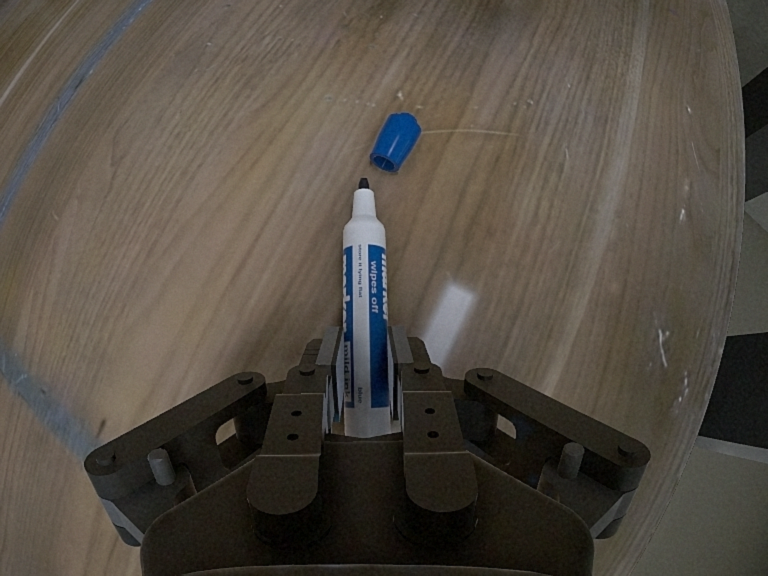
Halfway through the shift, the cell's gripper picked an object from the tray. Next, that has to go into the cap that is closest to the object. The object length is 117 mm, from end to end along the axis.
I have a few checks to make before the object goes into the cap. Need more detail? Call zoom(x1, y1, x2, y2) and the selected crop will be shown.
zoom(280, 100, 410, 230)
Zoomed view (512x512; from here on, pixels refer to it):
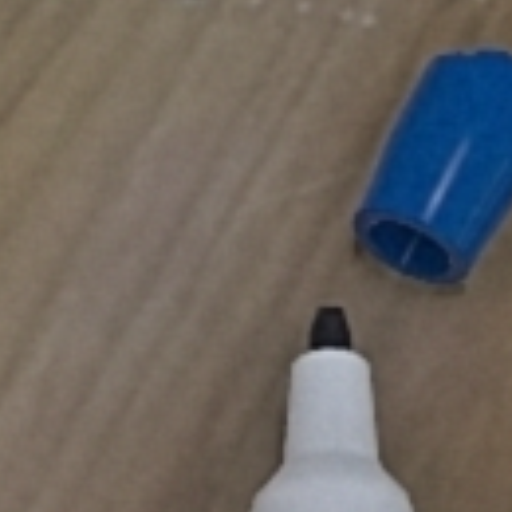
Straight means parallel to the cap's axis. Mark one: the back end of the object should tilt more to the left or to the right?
left
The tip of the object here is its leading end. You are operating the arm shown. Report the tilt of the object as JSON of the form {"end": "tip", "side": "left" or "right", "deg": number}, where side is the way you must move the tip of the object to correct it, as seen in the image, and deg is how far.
{"end": "tip", "side": "right", "deg": 25}
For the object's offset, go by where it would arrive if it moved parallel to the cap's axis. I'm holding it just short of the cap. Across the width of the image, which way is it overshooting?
To the left.
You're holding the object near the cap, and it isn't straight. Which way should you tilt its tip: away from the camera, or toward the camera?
toward
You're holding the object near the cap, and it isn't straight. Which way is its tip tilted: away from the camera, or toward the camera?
away
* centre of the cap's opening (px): (409, 249)
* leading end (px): (325, 301)
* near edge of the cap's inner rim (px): (419, 232)
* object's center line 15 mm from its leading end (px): (326, 418)
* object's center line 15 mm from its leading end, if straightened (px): (267, 410)
